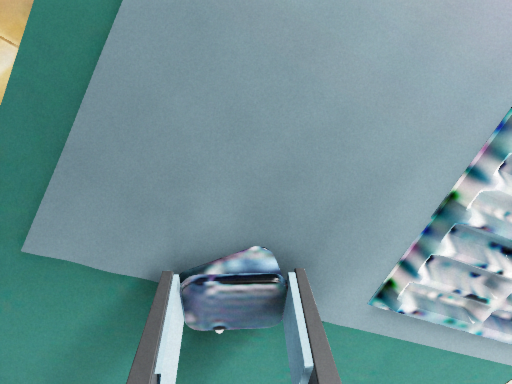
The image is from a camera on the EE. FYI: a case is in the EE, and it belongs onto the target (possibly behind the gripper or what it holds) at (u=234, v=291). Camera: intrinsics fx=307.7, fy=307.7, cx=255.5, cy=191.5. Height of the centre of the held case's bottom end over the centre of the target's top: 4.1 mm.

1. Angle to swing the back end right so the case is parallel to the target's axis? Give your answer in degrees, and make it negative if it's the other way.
0.8

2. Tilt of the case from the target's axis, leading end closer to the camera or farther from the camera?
closer

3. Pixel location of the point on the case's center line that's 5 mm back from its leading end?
x=234, y=308

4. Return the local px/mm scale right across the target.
2.2

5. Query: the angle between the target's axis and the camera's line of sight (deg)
43.5

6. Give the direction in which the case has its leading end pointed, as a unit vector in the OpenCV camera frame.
[-0.07, -0.59, 0.81]

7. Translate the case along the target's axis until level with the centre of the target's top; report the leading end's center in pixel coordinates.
x=234, y=292
